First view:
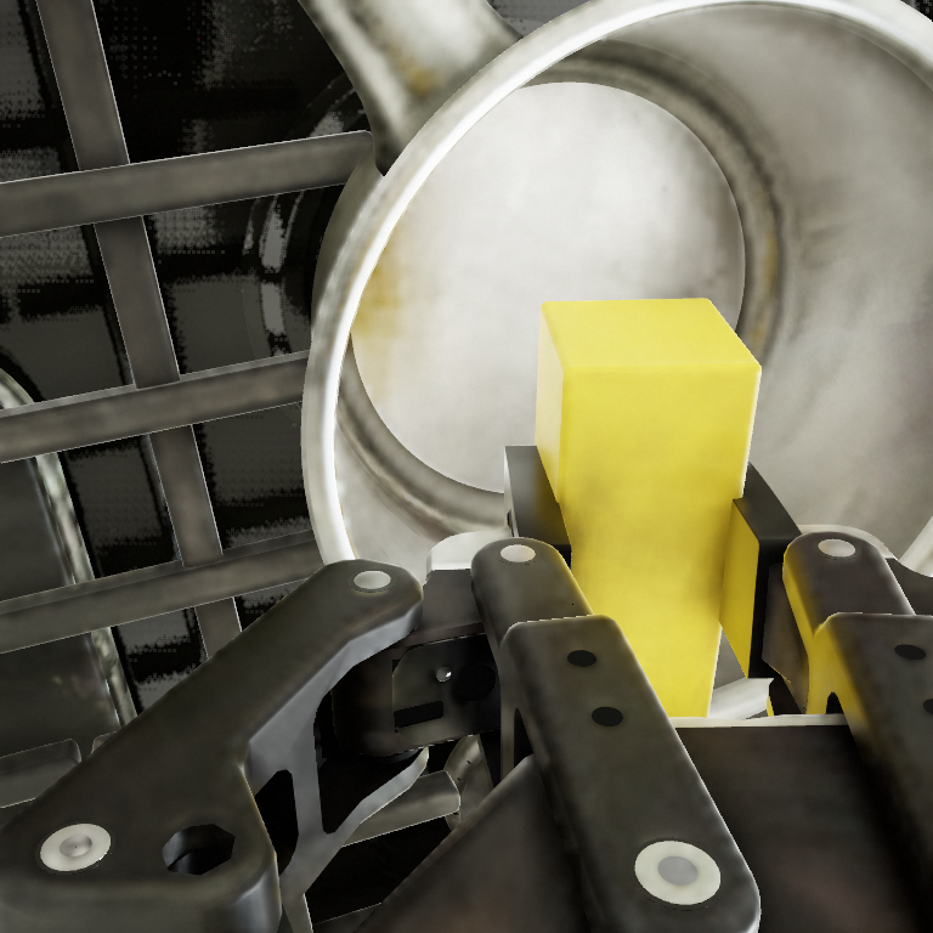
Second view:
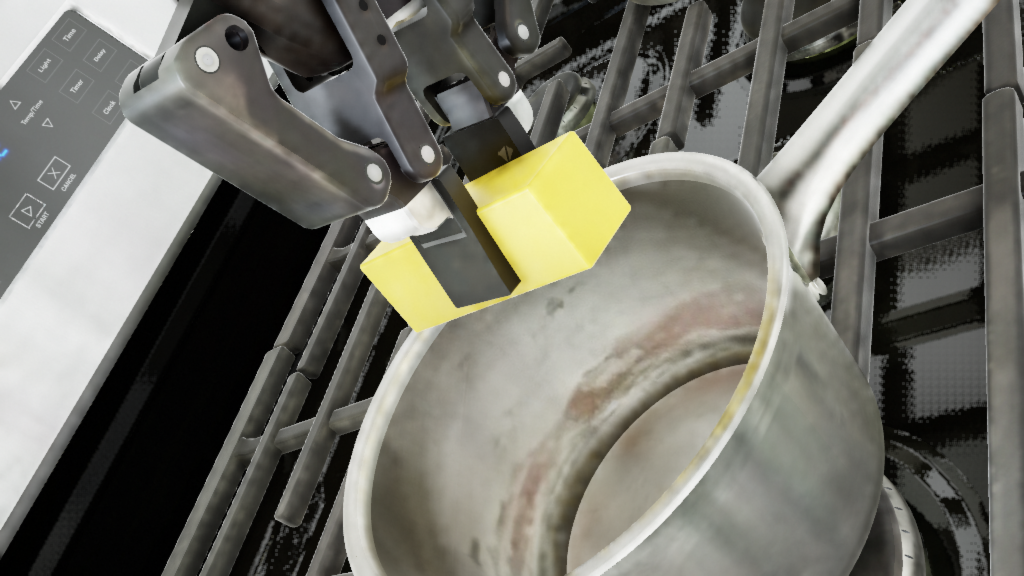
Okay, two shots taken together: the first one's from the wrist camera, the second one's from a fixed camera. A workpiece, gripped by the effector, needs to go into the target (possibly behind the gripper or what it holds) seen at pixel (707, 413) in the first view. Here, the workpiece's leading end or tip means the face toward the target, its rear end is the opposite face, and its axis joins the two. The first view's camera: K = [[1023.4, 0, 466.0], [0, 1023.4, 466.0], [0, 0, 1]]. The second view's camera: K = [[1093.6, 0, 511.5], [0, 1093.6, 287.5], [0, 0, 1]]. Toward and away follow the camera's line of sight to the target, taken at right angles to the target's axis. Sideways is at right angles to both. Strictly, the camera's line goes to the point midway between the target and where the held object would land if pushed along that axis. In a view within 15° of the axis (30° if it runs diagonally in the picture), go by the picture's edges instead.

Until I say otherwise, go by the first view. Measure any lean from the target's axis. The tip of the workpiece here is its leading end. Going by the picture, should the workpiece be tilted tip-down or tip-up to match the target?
tip-down
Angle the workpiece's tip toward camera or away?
toward
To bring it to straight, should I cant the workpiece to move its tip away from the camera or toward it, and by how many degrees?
Tip toward the camera, 8°
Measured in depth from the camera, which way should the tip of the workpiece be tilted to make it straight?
Toward the camera
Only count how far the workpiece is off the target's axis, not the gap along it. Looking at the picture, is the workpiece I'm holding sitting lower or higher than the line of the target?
lower
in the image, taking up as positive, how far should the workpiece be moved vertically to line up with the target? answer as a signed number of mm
+24.5 mm
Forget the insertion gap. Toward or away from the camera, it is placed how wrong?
Too much toward the camera
